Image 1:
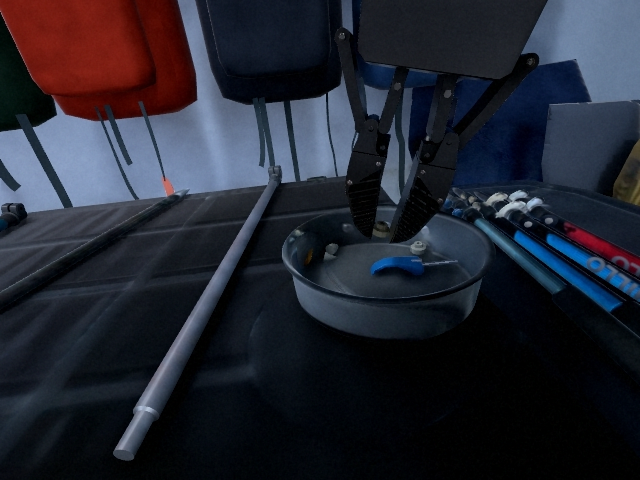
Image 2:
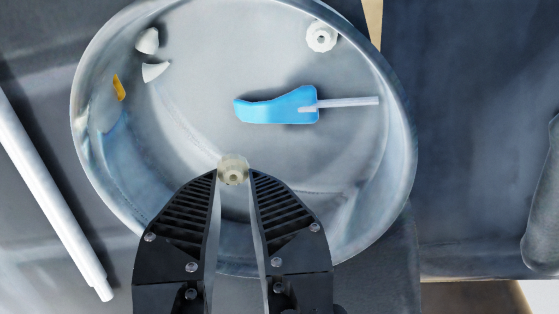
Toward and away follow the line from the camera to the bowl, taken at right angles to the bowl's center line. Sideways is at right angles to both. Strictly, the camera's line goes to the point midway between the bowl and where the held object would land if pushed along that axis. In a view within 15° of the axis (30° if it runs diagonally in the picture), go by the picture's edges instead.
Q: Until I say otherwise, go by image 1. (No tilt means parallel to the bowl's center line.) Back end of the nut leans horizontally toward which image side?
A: Right
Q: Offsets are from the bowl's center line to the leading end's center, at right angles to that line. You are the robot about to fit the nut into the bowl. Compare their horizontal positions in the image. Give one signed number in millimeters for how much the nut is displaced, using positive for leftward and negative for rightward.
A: +0.9 mm
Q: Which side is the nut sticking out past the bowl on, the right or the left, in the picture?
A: left
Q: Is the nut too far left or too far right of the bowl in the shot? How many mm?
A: Left, 0.9 mm
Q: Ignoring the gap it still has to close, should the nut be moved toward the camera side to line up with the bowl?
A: Yes
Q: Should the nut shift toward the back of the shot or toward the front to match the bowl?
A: Toward the front
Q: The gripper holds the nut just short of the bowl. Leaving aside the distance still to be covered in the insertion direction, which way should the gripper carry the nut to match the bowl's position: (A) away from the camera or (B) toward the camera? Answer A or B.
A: B
